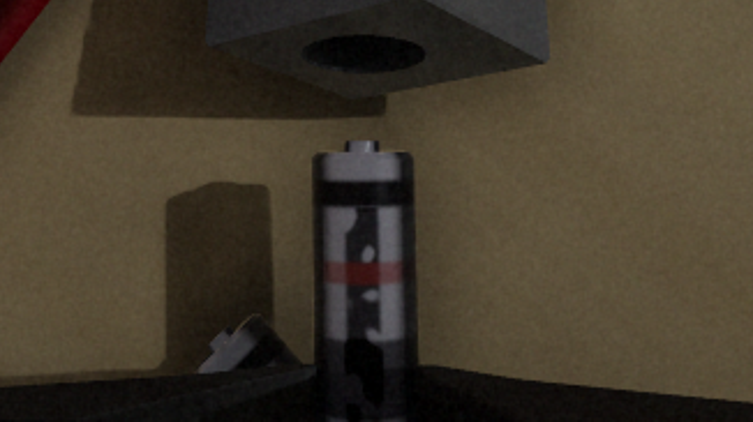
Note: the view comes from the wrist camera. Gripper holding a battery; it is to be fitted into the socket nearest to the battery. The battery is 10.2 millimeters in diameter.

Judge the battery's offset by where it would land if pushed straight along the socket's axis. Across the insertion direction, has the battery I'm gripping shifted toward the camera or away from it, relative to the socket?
It has shifted away from the camera.

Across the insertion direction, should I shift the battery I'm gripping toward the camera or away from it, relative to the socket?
I should shift it toward the camera.

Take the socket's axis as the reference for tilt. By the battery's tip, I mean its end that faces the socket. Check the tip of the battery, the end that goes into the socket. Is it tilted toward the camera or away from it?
Toward the camera

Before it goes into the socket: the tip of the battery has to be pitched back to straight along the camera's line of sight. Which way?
Away from the lens

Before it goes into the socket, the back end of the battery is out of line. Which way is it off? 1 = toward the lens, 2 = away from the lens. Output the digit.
2
